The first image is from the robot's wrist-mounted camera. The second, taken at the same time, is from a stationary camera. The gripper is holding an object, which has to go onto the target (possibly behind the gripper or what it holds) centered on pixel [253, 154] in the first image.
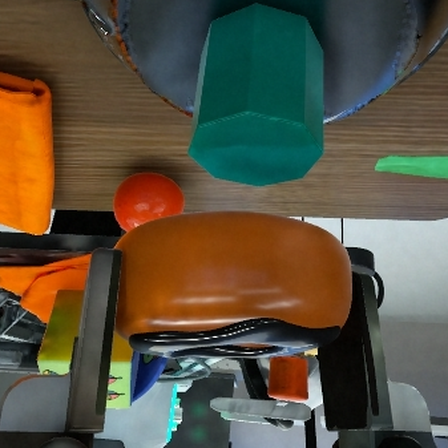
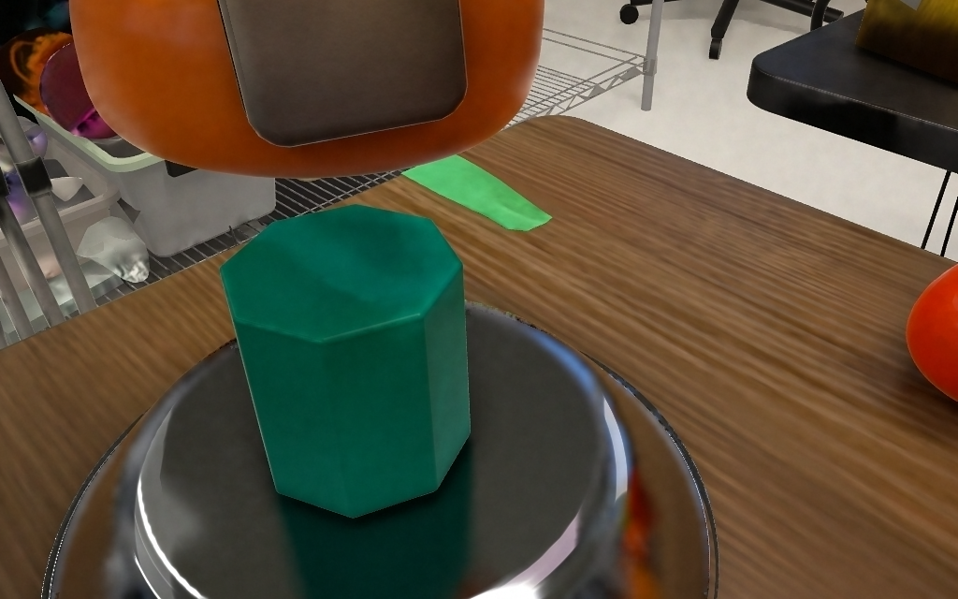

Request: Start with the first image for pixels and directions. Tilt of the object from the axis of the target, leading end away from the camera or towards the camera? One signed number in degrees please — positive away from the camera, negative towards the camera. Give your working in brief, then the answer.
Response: If it were straight, the object would be seen about 69° from end-on
It's seen about 72° from end-on
Its tail end leans 72 - 69 = 3° away from the camera, so its leading end points towards the camera
So: -3
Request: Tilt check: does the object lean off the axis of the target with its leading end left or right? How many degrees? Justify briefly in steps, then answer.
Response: Leading end at (230,242)
20 mm back along its center line: (228,318)
If it were straight, that would be at (223,317)
The difference has a component of 4.9 px right
At about 3.99 px/mm, that's 4.9 / 3.99 = 1.2 mm
Its tail end leans asin(1.2 / 20) = 3° that way, so its leading end points left
So: left, 3°
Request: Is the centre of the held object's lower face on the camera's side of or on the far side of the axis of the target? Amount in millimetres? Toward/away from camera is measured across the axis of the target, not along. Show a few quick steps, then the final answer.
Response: The first image: leading end at (230,242), target at (253,154)
The second image: leading end at (327,110), target at (340,263)
Let g be the gap along the axis, d the offset away from the first image's camera, and s the offset to the right in the first image
s ≈ -4.5 mm
In the first image it looks 23.7 mm out along the axis: 0.85 g + 0.53 d + 0.01 s = 23.7
In the second image it looks 1.4 mm across the axis (right is positive): 0.91 d - 0.41 s = 1.4
Solving: g = 28.2 mm, d = -0.5 mm
So: camera's side, 0.5 mm
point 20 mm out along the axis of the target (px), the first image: (249,216)
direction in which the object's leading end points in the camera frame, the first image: [0.02, -0.93, 0.37]
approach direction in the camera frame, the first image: [0.08, -0.90, 0.43]
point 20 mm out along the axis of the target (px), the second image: (324,153)
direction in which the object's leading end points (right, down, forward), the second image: [0.01, 0.86, 0.52]
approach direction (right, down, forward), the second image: [0.03, 0.80, 0.59]
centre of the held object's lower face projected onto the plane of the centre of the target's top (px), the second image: (351,277)
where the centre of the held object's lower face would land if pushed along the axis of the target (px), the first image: (238,152)
